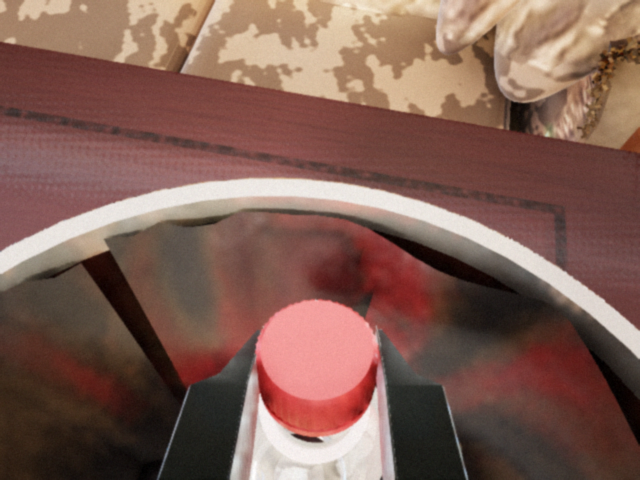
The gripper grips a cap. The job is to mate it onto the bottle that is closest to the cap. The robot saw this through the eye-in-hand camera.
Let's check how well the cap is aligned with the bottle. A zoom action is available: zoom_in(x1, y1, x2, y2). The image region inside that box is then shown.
zoom_in(210, 270, 420, 480)
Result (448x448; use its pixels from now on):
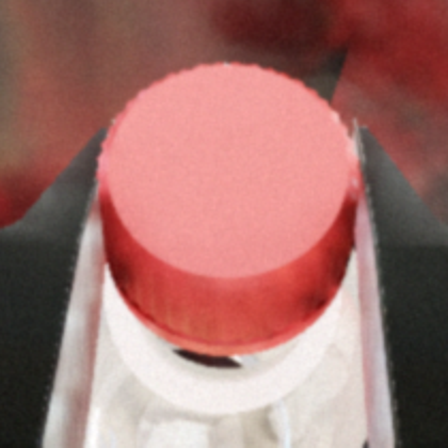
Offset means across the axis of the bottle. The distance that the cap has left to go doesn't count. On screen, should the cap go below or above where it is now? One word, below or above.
below
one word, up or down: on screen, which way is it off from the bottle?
up
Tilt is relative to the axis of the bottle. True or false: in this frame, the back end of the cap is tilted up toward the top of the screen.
True
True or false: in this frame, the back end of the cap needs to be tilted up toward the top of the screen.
False
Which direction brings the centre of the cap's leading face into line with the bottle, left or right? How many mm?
0 mm
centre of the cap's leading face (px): [228, 235]
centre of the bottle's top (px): [223, 284]
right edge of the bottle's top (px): [342, 286]
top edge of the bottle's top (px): [223, 168]
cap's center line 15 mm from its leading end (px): [227, 175]
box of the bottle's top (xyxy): [102, 169, 341, 410]
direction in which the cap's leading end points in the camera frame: [0.00, 0.65, 0.76]
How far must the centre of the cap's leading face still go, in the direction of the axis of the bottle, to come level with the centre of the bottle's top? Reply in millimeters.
Unclear when looking along the axis: roughly 11 to 29 mm. A look from the side would help.
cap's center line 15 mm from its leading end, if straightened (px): [234, 200]
